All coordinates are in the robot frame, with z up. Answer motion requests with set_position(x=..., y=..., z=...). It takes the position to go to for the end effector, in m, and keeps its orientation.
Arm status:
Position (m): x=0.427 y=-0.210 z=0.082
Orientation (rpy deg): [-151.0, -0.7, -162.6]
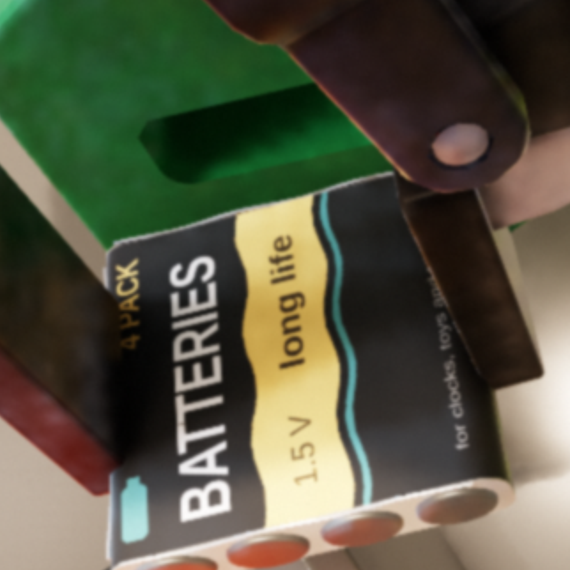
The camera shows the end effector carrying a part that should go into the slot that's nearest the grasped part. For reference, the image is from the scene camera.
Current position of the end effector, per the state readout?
x=0.427 y=-0.210 z=0.082

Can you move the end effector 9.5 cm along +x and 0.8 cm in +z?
set_position(x=0.522, y=-0.210, z=0.090)
